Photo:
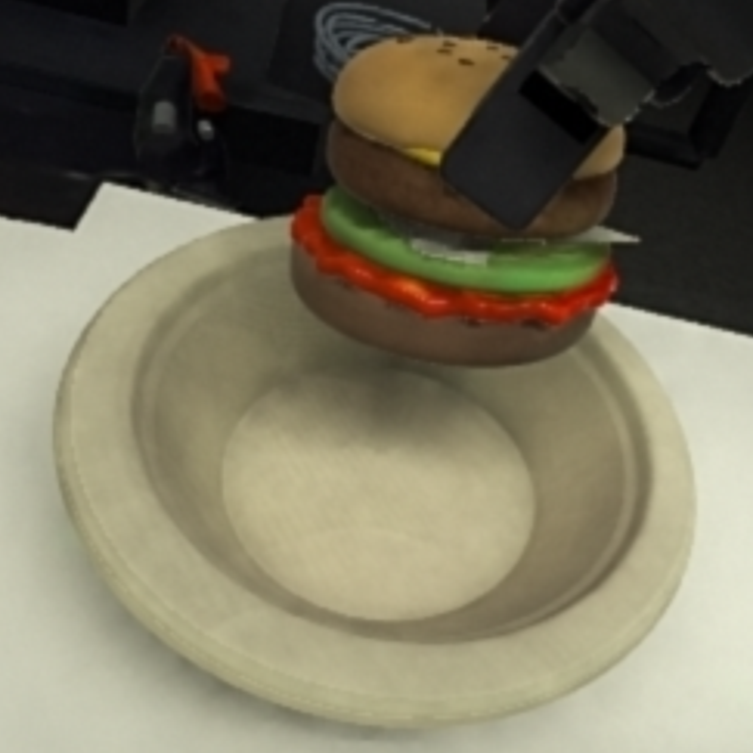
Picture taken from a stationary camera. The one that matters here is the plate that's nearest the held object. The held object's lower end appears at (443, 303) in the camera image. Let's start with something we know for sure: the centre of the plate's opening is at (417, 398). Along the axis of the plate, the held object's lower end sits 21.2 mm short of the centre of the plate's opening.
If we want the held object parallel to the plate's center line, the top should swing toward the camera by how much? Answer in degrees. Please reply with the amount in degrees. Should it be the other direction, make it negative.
12
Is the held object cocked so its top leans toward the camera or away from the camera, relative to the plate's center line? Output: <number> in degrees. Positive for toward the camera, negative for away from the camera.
-12
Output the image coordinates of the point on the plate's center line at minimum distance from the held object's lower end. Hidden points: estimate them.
(439, 337)
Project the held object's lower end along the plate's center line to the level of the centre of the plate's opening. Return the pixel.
(423, 363)
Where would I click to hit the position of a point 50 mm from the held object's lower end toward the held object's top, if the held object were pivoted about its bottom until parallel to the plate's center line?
(503, 127)
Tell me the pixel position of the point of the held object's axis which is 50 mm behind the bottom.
(475, 104)
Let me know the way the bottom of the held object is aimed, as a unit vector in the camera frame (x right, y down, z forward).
[-0.19, 0.89, 0.41]
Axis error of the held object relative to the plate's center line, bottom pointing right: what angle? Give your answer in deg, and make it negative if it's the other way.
9
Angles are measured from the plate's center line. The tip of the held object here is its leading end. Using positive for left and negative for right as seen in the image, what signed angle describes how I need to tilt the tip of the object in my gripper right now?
9°
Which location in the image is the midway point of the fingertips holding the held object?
(451, 172)
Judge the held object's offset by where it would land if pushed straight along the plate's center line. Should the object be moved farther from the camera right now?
No
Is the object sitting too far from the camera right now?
Yes
